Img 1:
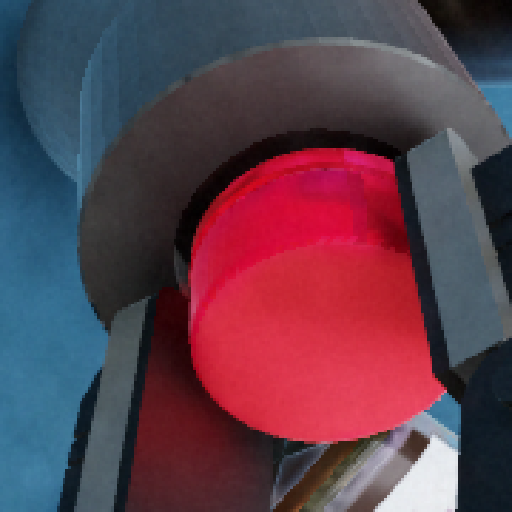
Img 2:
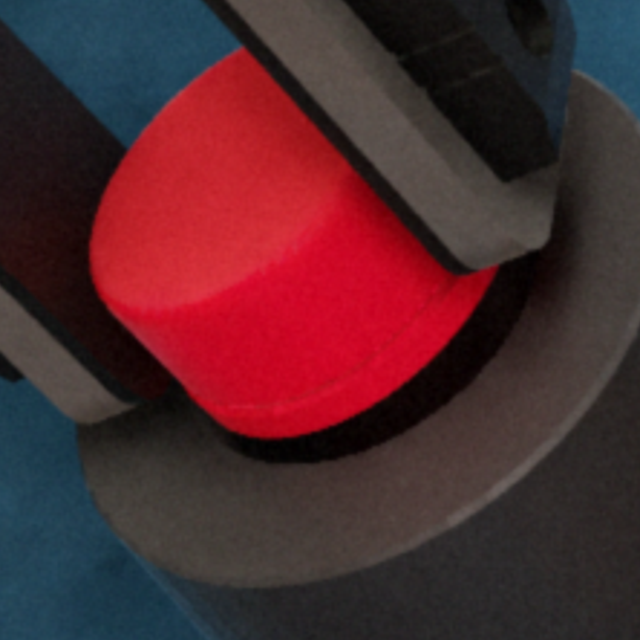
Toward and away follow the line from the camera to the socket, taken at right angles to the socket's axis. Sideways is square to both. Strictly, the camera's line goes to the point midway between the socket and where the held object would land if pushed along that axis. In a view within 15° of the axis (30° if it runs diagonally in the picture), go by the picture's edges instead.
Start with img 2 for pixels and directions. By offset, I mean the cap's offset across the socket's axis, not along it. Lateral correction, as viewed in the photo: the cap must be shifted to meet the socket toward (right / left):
Left

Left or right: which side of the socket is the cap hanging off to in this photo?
right

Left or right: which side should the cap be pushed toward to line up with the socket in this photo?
left

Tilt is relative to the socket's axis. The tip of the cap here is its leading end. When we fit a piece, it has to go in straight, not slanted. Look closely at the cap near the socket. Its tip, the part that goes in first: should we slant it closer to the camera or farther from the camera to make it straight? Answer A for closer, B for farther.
B

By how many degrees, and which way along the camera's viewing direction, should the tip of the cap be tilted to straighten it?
6.3° away from the camera

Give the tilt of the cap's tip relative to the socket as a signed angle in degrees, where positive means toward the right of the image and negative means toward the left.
+4.5°

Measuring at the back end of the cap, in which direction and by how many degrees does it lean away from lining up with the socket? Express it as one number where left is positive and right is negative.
+4.5°

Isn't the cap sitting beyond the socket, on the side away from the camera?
No
